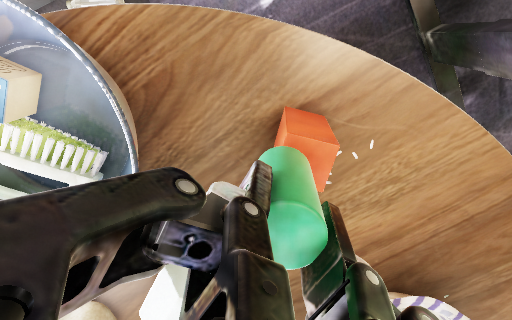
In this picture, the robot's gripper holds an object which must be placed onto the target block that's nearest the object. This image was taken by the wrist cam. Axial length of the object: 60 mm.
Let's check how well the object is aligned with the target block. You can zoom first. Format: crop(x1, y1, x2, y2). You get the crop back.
crop(190, 80, 390, 280)
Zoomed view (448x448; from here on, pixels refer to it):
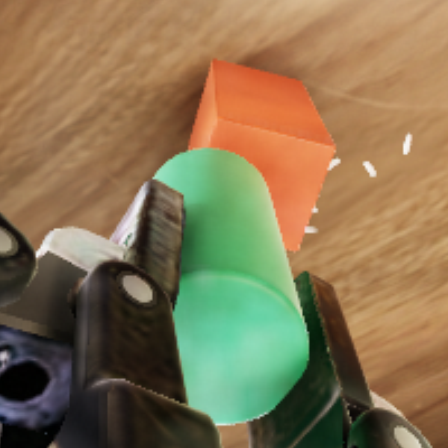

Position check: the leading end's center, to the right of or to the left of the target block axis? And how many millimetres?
12.2 mm left

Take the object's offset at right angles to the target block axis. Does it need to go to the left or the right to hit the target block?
right

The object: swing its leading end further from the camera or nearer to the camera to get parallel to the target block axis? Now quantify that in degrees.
1 deg nearer

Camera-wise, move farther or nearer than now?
Nearer

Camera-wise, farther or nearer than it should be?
Farther

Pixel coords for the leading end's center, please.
(208, 204)

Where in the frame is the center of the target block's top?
(258, 187)

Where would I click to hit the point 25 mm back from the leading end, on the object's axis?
(209, 254)

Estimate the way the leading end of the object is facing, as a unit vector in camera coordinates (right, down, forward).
[0.07, -0.37, 0.93]

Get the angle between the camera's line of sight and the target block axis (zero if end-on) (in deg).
23

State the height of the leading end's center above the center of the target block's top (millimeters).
4.7

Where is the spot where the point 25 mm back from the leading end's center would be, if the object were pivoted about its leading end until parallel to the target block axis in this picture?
(209, 255)

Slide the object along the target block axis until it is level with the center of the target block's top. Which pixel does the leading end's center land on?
(207, 196)

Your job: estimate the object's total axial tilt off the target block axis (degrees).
1
